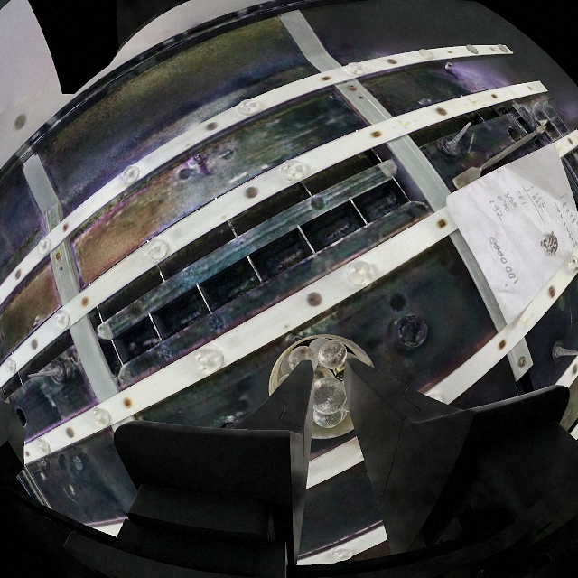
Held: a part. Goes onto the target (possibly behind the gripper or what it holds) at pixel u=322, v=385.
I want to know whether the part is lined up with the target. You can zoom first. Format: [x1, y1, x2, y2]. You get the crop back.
[270, 320, 370, 420]
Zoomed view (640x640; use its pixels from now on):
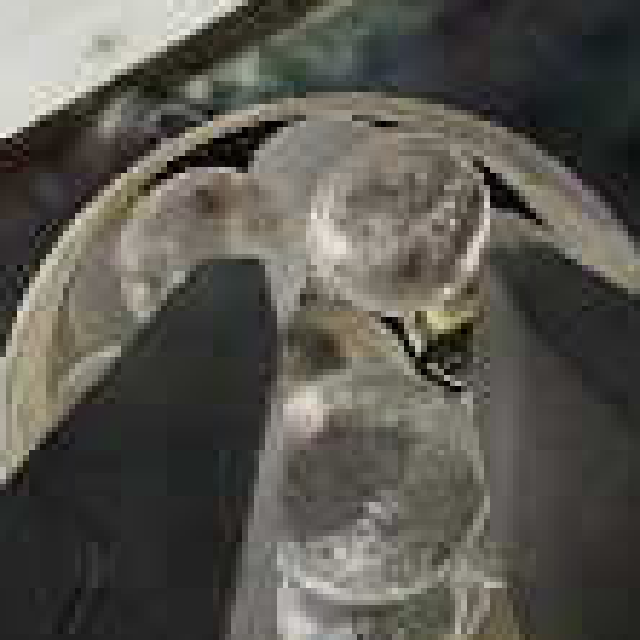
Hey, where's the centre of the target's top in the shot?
(335, 418)
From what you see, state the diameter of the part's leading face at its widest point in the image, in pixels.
251 px
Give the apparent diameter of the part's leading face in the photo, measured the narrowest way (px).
233 px
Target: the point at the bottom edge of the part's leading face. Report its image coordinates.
(364, 600)
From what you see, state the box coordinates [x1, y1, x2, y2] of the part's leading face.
[242, 363, 490, 599]
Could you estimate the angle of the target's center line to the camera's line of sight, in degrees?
14 degrees
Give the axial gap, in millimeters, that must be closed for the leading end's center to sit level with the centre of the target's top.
Unclear when looking along the axis: about 24 to 40 mm. A side view would help.
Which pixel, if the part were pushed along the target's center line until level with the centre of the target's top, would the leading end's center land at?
(322, 377)
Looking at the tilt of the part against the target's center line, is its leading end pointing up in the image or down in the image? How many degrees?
0 degrees
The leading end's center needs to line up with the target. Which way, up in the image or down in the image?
Down
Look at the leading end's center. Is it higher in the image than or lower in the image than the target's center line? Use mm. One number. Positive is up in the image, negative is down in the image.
3.6
